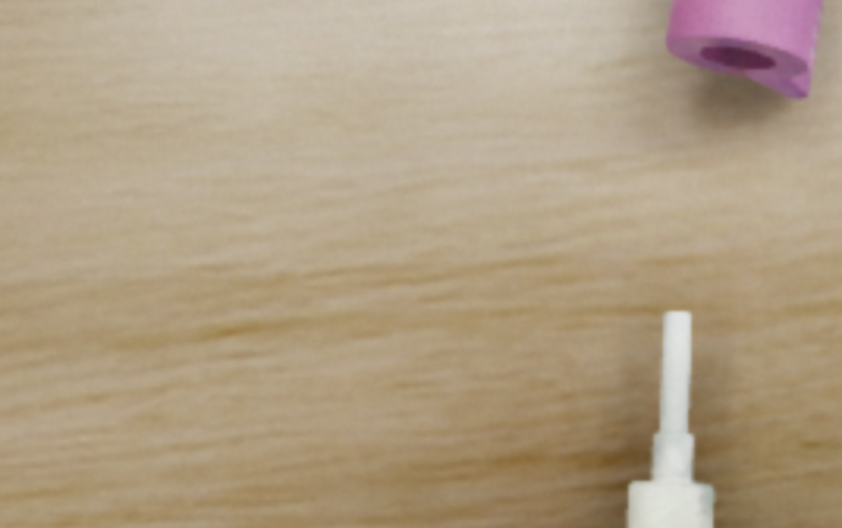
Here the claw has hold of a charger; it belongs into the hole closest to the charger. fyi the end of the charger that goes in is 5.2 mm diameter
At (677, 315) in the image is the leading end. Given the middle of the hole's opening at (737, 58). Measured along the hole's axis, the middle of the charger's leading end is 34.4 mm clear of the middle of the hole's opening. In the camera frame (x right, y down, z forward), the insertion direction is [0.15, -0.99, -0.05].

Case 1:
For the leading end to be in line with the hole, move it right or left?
Right

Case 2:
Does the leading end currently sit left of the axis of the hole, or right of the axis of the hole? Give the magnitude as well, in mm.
Left, 2.6 mm

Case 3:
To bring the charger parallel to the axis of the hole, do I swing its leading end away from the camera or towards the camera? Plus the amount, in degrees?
Towards, 15°

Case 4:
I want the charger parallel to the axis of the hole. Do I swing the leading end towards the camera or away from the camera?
Towards

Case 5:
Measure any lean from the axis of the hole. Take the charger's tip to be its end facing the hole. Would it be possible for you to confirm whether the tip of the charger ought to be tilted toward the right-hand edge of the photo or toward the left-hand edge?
It ought to be tilted toward the right-hand edge.

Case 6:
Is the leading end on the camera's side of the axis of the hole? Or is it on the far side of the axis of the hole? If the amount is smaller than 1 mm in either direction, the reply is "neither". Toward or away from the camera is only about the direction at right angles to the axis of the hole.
Far side

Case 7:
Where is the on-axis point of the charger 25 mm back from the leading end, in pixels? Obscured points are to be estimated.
(670, 497)

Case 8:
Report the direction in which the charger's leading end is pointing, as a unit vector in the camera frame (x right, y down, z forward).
[0.03, -0.98, 0.20]

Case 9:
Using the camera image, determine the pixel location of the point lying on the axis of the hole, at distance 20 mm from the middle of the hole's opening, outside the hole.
(714, 209)

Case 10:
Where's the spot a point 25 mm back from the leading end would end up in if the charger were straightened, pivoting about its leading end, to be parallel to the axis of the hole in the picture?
(649, 498)

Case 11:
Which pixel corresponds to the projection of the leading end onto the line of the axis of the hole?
(697, 317)

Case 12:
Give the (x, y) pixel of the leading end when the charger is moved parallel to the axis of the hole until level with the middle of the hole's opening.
(717, 59)

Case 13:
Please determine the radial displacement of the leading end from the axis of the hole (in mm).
3.5 mm
